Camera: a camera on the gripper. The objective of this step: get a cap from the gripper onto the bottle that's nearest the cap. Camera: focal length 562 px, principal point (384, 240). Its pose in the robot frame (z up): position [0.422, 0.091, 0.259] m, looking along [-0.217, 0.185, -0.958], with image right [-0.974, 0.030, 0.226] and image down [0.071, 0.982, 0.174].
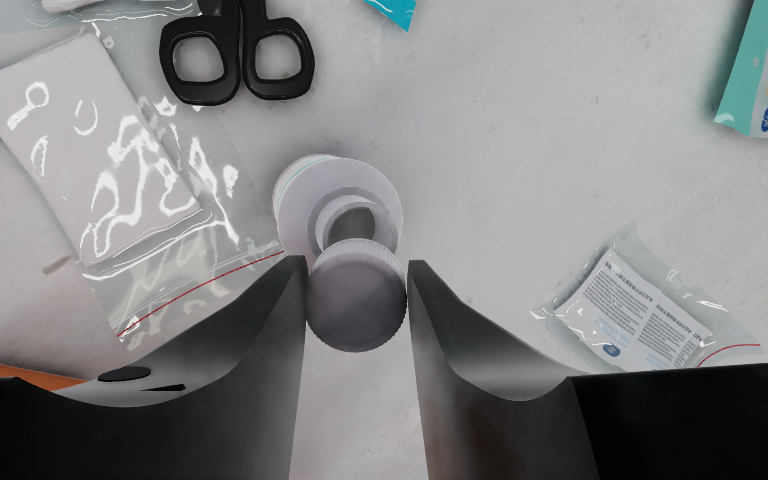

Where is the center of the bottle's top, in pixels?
(360, 239)
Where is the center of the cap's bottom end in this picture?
(357, 285)
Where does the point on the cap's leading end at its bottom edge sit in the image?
(357, 331)
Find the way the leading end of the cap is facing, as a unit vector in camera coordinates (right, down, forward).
[-0.01, -0.17, 0.99]
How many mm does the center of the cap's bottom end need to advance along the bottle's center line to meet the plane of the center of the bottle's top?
Hard to tell from nearly end-on: roughly 0 to 8 mm. A look from the side would help.
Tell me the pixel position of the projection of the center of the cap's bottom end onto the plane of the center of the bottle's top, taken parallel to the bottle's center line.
(355, 282)
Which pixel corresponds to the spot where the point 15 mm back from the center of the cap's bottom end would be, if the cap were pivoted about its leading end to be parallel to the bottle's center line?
(367, 299)
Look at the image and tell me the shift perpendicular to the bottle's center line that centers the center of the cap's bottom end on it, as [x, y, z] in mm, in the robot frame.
[-2.2, -12.8, 0.0]
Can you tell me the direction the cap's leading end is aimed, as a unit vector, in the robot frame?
[-0.21, 0.02, -0.98]
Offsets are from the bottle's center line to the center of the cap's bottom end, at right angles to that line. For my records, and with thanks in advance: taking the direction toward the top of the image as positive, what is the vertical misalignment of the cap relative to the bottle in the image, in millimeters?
-12.9 mm
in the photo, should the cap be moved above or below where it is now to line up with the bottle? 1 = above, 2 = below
1
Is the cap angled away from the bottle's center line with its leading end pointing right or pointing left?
right
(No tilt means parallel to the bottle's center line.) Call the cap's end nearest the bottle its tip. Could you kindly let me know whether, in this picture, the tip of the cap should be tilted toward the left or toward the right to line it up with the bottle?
The tip should be tilted toward the left.
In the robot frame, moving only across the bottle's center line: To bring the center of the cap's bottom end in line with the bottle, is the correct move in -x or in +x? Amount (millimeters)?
-x, 2.2 mm
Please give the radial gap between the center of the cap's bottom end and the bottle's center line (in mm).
13.0 mm
